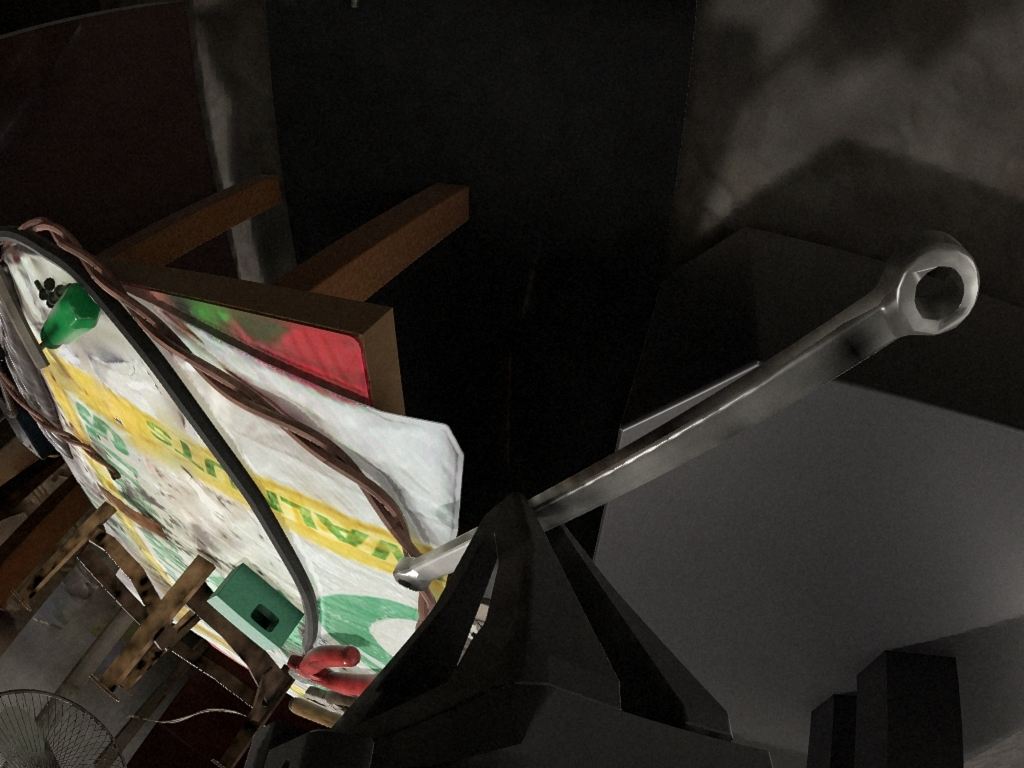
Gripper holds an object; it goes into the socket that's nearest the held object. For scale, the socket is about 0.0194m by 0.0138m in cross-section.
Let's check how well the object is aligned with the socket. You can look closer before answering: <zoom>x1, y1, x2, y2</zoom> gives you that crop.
<zoom>200, 408, 560, 768</zoom>
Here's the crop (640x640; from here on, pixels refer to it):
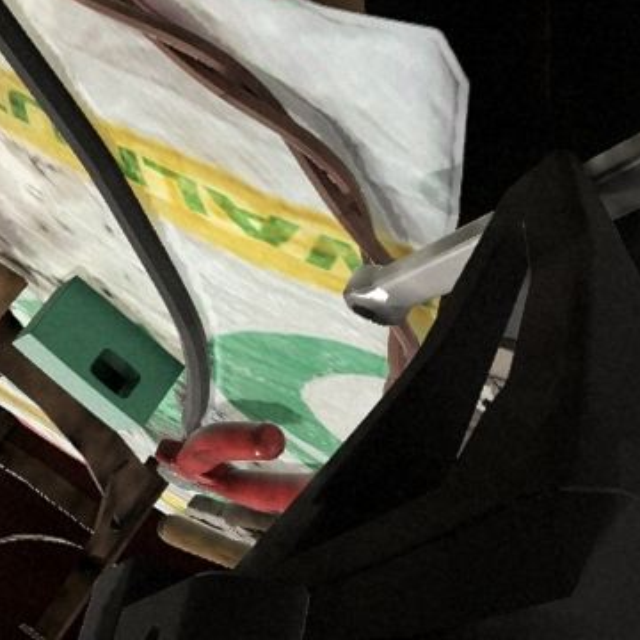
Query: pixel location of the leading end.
(362, 303)
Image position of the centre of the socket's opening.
(115, 373)
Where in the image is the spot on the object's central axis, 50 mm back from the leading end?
(497, 242)
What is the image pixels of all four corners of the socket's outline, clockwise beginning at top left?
(106, 344), (143, 376), (124, 402), (86, 370)
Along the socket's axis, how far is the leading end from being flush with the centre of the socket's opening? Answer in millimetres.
Unclear at this size: probably 190 to 230 mm. A closer look would help.
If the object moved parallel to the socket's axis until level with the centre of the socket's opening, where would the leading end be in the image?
(114, 374)
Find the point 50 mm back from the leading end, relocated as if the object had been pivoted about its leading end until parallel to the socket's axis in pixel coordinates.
(506, 255)
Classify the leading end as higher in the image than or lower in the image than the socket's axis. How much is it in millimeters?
lower, 0.1 mm
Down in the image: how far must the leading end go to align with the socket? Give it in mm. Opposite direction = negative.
-0.1
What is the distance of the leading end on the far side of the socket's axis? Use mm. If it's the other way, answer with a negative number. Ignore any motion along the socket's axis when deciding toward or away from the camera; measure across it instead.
-0.5
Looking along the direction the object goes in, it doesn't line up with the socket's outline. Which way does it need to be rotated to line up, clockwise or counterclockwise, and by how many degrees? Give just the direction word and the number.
clockwise 6
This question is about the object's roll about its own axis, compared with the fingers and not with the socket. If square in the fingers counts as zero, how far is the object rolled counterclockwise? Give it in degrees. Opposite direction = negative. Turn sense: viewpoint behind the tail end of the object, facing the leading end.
-5
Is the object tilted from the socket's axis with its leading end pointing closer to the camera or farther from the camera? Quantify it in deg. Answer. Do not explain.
farther, 1°
